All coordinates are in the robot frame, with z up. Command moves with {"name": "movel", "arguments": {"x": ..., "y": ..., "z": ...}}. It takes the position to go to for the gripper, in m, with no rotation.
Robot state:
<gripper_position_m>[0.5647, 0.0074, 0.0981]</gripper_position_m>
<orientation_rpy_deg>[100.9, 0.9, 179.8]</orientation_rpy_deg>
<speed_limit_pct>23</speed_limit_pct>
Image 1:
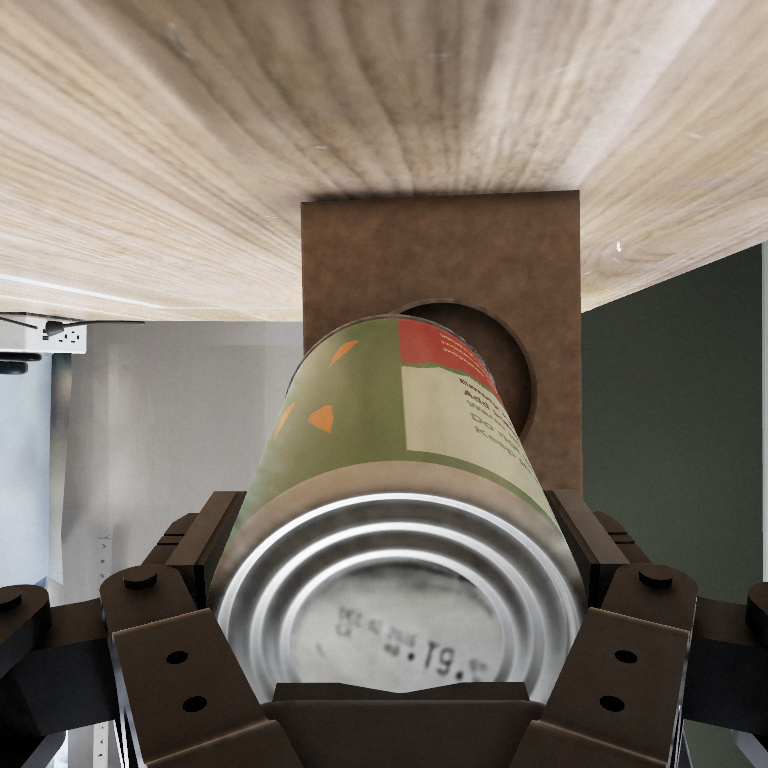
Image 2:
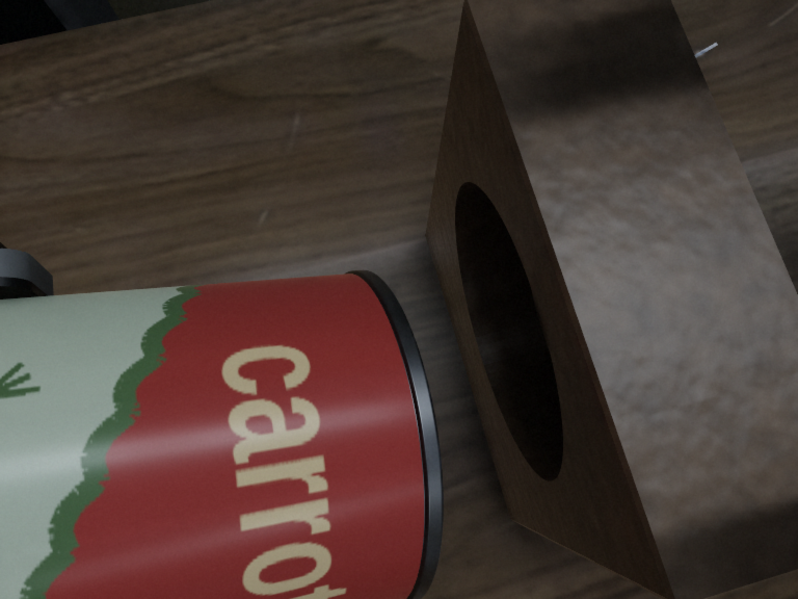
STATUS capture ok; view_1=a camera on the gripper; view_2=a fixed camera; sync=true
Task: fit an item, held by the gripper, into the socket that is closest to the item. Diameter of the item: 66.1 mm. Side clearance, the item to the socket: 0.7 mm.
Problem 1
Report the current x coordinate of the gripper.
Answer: 0.5647

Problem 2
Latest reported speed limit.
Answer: 23%
